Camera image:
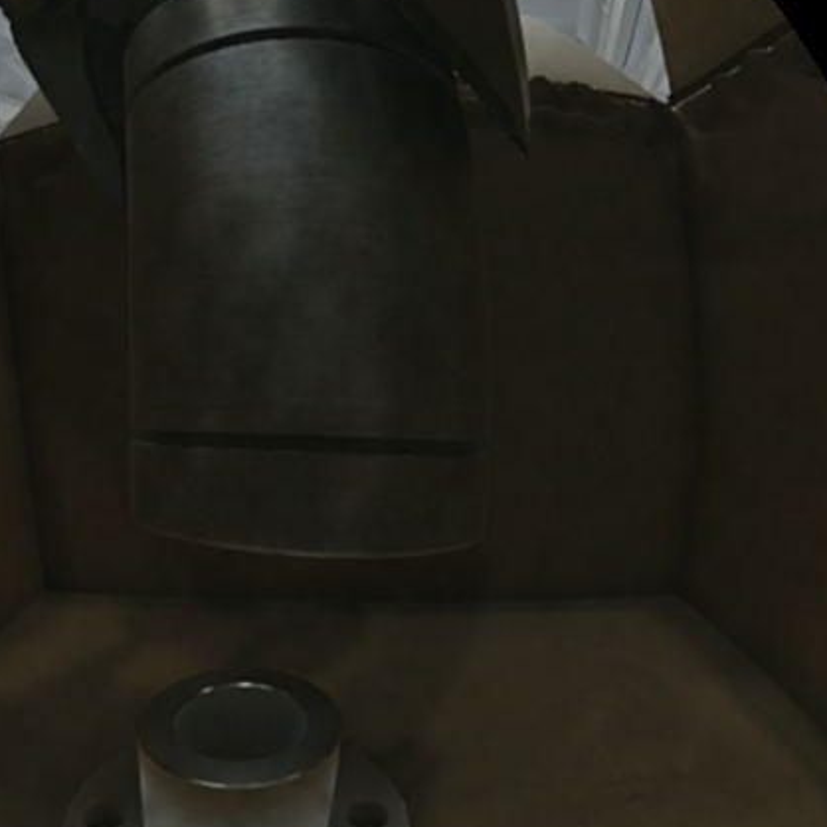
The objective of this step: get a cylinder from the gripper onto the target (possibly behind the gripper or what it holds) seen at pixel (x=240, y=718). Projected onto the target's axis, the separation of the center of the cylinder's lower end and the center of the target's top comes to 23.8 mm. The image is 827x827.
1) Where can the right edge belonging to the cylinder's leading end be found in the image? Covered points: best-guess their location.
(473,525)

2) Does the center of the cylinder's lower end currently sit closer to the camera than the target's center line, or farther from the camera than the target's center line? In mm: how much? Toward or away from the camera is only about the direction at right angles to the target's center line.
Farther, 15 mm

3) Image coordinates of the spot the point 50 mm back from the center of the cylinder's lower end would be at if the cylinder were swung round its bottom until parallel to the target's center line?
(279,166)

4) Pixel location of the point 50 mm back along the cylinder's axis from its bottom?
(301,179)

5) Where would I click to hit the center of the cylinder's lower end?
(307,517)

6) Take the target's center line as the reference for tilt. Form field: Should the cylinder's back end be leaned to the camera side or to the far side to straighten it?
The back end should be leaned 7° to the camera side.

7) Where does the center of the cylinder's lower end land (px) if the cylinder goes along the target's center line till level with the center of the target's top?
(303,663)

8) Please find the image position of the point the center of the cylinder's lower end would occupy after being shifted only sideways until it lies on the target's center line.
(239,554)

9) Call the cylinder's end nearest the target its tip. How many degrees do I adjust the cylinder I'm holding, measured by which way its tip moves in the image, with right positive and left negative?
4°
